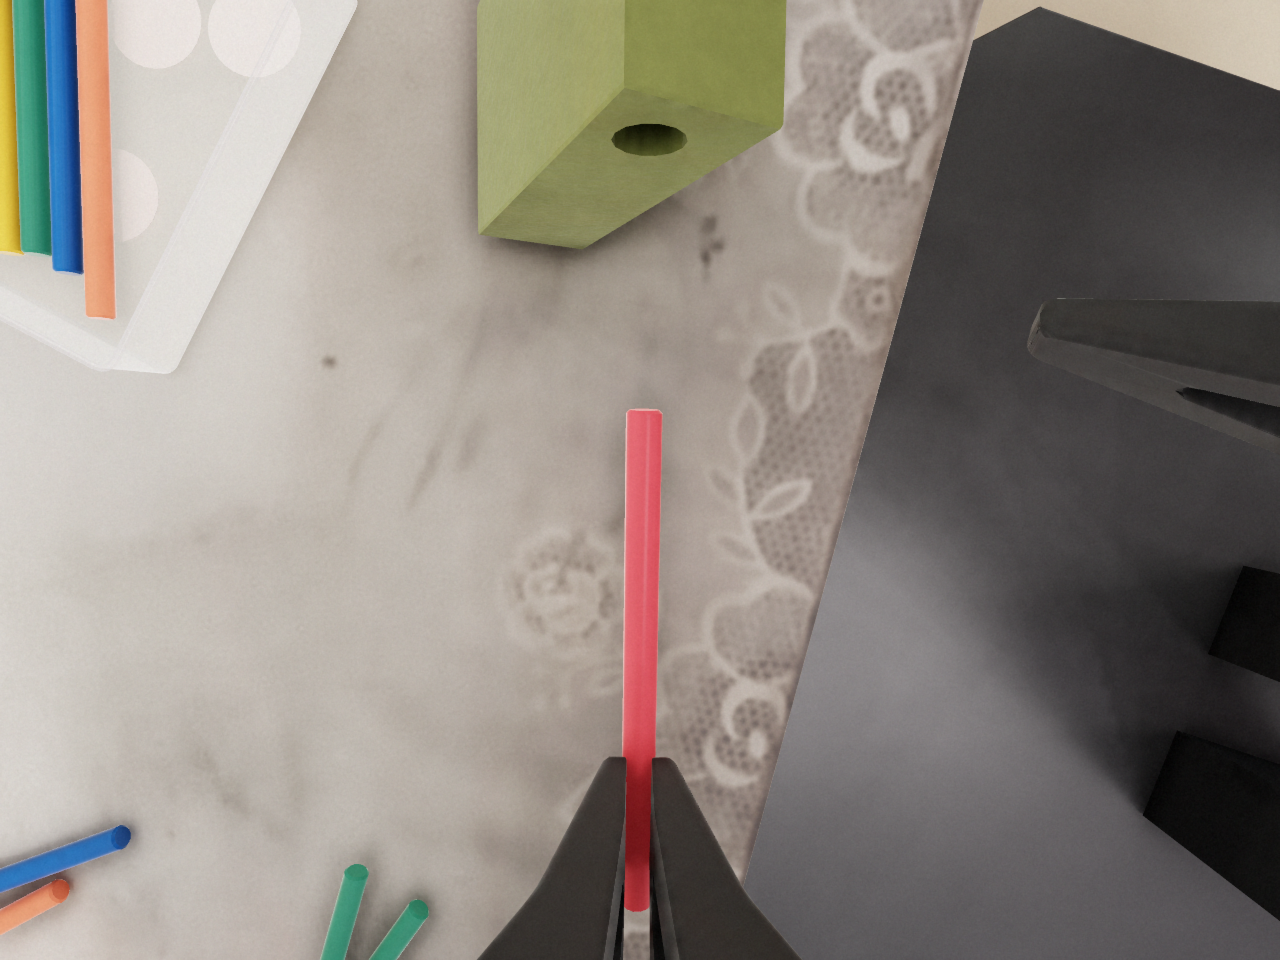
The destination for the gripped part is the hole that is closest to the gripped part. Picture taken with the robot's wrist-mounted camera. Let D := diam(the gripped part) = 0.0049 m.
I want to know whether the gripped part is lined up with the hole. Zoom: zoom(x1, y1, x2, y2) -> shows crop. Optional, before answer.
zoom(400, 60, 1110, 770)
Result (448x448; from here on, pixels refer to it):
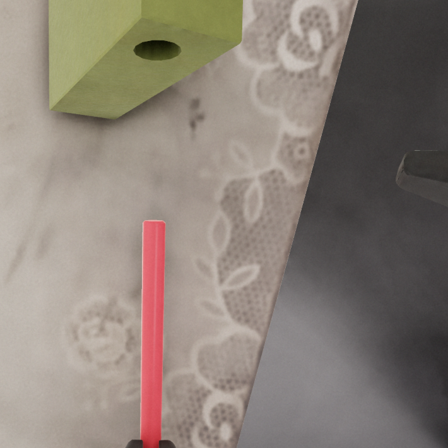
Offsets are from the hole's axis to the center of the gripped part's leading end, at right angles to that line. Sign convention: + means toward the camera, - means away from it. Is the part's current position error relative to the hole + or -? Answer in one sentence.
The error is -.
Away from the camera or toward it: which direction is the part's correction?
Toward the camera.
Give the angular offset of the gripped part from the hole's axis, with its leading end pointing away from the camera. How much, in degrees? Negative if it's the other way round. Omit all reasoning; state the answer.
-6
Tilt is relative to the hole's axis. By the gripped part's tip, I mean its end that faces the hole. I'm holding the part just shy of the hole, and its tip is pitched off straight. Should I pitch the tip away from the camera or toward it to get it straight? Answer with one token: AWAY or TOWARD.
AWAY
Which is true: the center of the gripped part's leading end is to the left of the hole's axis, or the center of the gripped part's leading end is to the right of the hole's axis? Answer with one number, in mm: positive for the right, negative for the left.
0
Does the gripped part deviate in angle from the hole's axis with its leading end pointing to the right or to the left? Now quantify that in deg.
0°
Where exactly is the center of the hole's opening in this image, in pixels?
(157, 50)
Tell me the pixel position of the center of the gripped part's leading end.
(154, 220)
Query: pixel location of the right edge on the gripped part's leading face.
(165, 220)
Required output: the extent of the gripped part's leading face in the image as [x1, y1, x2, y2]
[142, 219, 165, 221]
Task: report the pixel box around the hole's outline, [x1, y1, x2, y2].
[133, 40, 181, 60]
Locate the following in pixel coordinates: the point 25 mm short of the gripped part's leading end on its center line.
(152, 333)
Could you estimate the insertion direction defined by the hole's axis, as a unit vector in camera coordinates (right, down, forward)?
[0.01, -1.00, -0.07]
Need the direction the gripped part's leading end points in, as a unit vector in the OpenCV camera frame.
[0.01, -0.99, -0.17]
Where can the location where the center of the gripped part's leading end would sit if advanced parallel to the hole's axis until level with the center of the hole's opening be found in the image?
(156, 57)
